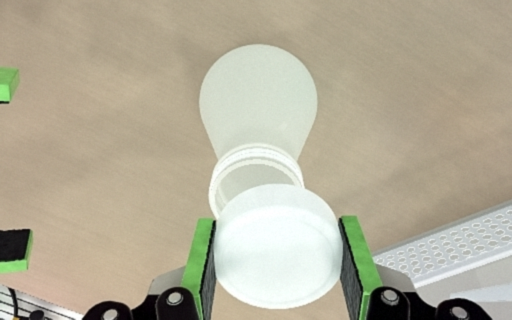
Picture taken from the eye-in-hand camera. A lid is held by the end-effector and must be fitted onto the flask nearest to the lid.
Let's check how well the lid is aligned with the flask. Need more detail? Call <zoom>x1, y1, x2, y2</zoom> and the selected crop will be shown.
<zoom>190, 80, 430, 320</zoom>
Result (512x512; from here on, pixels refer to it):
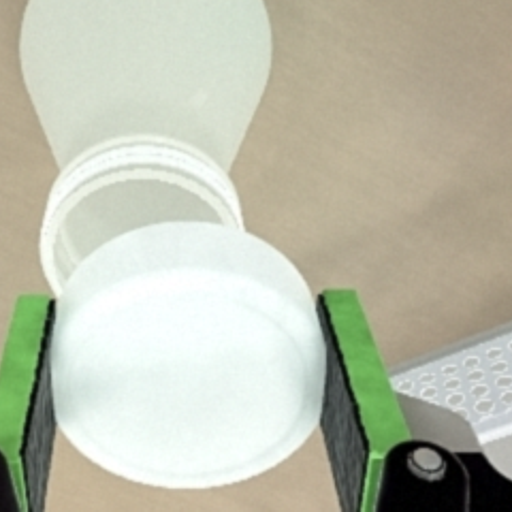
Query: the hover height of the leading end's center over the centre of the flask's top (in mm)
18.6
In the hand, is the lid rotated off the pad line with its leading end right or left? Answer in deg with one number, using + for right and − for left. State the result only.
0
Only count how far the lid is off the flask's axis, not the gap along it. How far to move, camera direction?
5.7 mm toward the camera.
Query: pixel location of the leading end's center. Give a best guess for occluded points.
(184, 329)
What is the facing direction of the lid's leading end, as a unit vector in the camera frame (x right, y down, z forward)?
[0.02, -0.46, 0.89]
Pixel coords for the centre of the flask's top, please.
(144, 259)
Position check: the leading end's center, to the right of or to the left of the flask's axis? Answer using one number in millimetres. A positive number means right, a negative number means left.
8.4
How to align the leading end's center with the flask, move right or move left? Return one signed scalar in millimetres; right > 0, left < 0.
-8.4
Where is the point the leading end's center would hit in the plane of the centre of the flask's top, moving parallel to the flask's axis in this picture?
(181, 279)
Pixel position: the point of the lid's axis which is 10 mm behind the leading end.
(186, 361)
